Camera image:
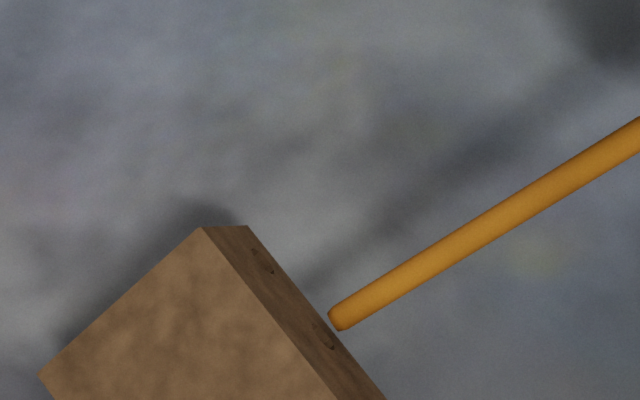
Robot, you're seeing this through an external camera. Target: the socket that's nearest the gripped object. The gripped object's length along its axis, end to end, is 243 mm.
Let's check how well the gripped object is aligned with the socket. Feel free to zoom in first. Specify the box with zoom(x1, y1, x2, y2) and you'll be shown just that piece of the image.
zoom(290, 210, 460, 380)
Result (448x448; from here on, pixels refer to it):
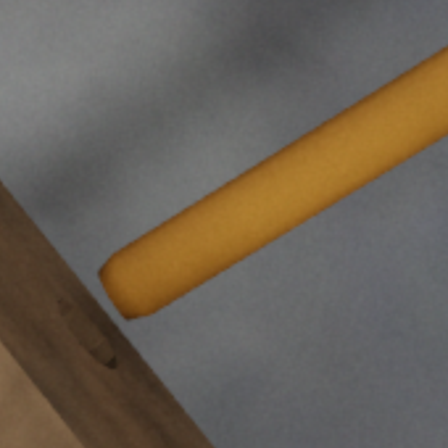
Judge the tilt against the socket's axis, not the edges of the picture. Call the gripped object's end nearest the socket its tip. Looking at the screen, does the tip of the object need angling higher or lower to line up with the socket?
Lower
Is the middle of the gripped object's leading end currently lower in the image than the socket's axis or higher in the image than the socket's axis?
higher
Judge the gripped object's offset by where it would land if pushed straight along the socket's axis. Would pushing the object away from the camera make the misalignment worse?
Yes
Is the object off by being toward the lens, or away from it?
Away from the lens, 3 mm.
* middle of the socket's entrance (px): (87, 334)
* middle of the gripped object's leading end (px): (113, 295)
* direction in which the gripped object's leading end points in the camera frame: [-0.84, 0.53, 0.12]
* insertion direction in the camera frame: [-0.74, 0.65, 0.19]
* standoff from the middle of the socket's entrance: 3 mm
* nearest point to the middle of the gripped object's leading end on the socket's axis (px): (114, 311)
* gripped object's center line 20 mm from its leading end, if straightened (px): (280, 153)
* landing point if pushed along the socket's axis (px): (87, 317)
